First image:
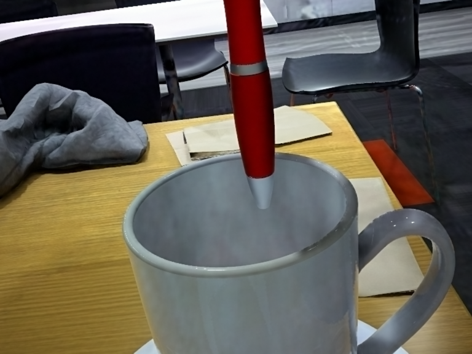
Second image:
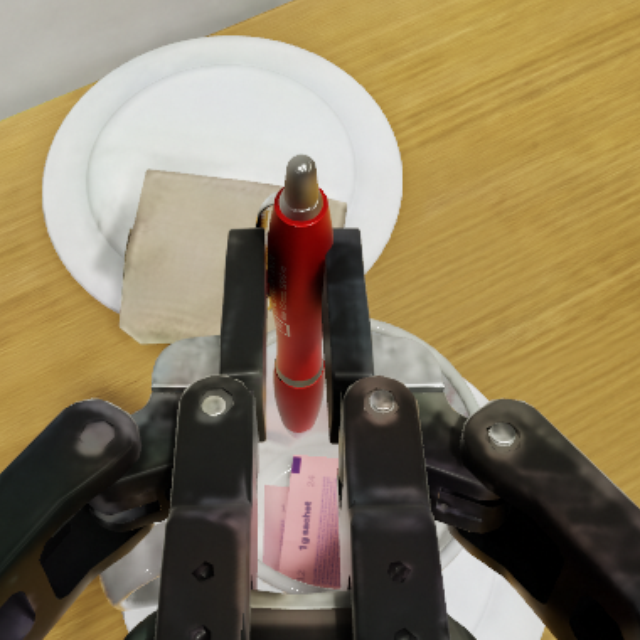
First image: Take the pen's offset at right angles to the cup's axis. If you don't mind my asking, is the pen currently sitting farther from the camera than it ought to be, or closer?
closer

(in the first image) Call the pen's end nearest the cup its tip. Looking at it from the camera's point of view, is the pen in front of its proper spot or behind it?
front

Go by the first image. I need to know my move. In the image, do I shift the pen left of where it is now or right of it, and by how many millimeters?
Left of it, 9.4 mm

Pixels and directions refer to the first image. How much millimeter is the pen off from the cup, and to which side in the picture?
9.4 mm to the right
